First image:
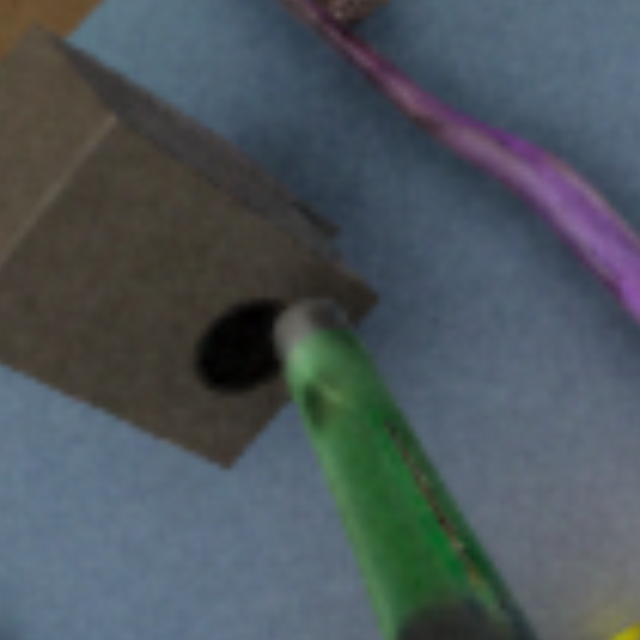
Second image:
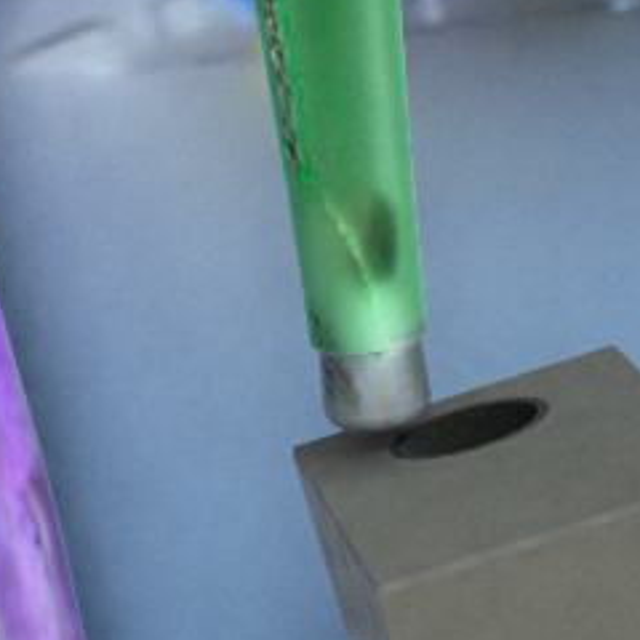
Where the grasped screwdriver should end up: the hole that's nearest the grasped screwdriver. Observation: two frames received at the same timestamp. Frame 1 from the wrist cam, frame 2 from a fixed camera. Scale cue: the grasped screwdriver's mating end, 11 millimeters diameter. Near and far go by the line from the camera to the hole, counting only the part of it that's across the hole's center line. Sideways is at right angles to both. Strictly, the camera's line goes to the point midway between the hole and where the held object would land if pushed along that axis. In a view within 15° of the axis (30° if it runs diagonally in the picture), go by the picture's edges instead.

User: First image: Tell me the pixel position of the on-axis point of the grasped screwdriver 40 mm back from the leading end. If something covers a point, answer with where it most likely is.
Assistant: (419, 554)
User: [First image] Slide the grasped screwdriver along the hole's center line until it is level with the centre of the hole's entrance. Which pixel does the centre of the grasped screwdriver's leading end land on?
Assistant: (296, 311)
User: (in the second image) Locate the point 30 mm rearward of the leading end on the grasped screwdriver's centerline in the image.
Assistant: (337, 94)
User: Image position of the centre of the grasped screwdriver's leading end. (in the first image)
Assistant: (305, 322)
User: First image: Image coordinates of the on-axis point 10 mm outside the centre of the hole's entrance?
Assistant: (282, 392)
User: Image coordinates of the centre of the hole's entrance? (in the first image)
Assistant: (247, 347)
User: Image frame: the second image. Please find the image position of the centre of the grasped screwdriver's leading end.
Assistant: (379, 420)
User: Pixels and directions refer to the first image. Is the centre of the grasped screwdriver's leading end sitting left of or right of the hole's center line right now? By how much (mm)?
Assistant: right, 7.6 mm
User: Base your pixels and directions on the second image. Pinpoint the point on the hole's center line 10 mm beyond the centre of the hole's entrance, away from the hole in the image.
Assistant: (438, 322)
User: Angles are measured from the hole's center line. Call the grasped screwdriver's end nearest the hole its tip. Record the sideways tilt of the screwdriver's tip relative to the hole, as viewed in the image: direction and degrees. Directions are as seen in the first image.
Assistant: Right, 9°
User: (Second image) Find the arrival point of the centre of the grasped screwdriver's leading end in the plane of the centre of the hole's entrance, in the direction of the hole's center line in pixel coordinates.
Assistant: (386, 447)
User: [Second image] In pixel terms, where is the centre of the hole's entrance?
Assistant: (469, 428)
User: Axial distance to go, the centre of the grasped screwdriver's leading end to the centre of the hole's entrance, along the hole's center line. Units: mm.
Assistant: 2.5 mm
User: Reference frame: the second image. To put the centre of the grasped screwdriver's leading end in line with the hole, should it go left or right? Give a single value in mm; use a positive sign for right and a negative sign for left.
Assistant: 7.5
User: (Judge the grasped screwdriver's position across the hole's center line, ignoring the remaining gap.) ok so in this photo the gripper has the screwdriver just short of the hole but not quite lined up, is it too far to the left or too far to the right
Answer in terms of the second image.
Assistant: too far to the left
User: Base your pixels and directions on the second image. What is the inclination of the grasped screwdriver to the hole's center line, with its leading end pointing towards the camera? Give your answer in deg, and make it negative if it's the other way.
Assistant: -4
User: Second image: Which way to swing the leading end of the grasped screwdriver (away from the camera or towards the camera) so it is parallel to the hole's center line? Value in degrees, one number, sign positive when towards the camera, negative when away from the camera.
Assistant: 4
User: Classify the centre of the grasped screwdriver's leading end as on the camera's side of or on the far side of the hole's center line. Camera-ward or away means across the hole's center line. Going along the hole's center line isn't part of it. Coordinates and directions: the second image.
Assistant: far side
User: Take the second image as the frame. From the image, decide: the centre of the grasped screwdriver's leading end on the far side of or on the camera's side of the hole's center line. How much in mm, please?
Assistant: far side, 1.6 mm
